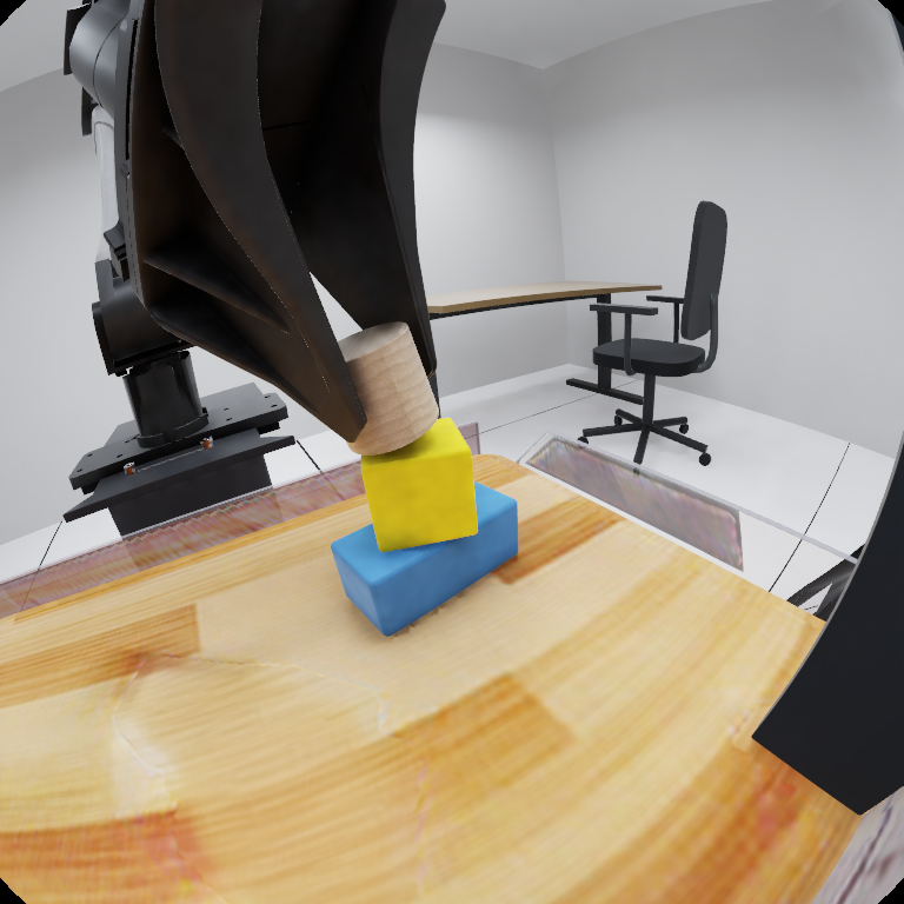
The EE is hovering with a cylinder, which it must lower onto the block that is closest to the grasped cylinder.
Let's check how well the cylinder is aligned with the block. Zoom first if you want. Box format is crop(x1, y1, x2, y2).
crop(230, 210, 520, 500)
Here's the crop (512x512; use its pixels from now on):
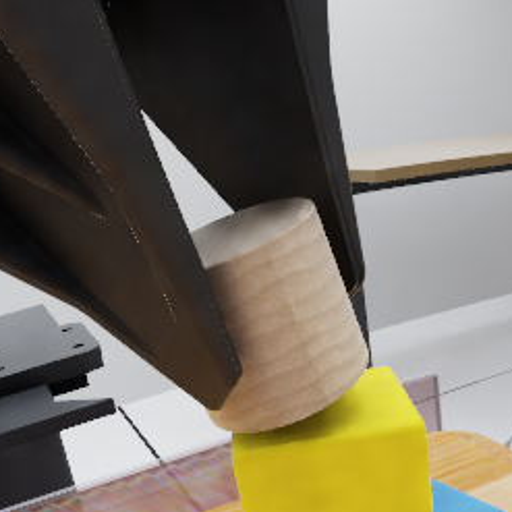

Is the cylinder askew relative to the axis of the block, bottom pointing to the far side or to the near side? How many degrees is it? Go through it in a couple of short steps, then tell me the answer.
If it were straight, the cylinder would be seen about 70° from end-on
It's seen about 65° from end-on
Its back end leans 70 - 65 = 5° to the near side, so its bottom points to the far side
=> Far side, 5 degrees

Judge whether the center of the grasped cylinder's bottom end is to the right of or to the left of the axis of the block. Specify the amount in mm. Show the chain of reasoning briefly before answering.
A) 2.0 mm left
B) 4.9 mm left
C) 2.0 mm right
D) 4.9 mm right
Bottom at [288, 382], block at [318, 403]
Gap along the axis ≈ 5.3 mm
Pushed straight on, it lands at [292, 409]
Its miss has a component of 27.0 px left
Scale that way ≈ 5.51 px/mm
Offset = 27.0 / 5.51 = 4.9 mm
=> B

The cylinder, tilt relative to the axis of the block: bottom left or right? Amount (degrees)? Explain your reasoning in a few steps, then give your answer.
Bottom at [288, 382]
20 mm back along its center line: [245, 283]
If it were straight, that would be at [271, 273]
The difference has a component of 26.2 px left
At about 5.92 px/mm, that's 26.2 / 5.92 = 4.4 mm
Its back end leans asin(4.4 / 20) = 13° that way, so its bottom points right
=> Right, 13 degrees
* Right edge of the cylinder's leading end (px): [368, 352]
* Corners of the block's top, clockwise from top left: [229, 389], [390, 362], [427, 420], [229, 455]
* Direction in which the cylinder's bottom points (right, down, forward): [0.30, 0.80, 0.51]
